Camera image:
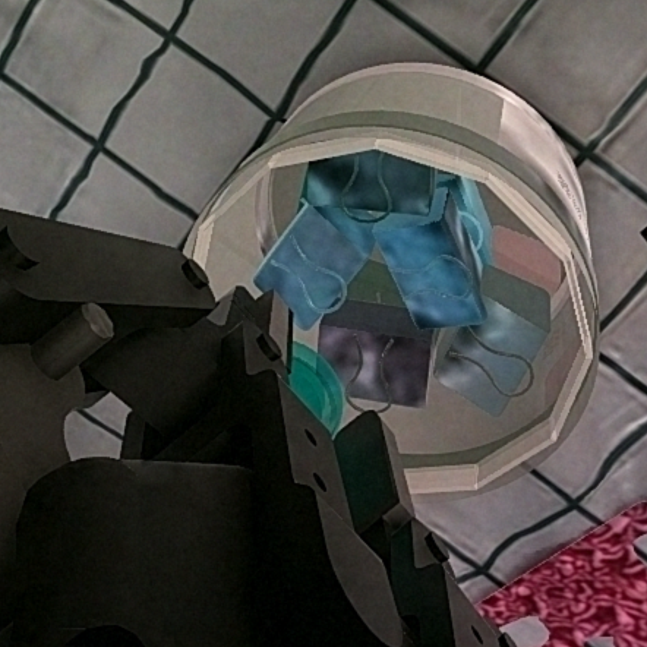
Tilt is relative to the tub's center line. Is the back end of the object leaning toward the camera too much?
Yes

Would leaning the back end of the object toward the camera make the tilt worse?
Yes

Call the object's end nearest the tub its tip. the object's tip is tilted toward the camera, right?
no

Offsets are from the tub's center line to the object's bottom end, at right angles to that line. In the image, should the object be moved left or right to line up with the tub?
Right

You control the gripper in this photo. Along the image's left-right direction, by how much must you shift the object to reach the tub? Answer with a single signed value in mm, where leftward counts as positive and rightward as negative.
-16.3 mm

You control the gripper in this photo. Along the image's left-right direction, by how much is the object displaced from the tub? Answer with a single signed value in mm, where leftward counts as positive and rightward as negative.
+16.3 mm

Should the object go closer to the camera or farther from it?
Closer

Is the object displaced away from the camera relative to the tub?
Yes

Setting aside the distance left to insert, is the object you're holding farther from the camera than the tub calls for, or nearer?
Farther

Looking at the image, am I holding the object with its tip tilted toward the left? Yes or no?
Yes
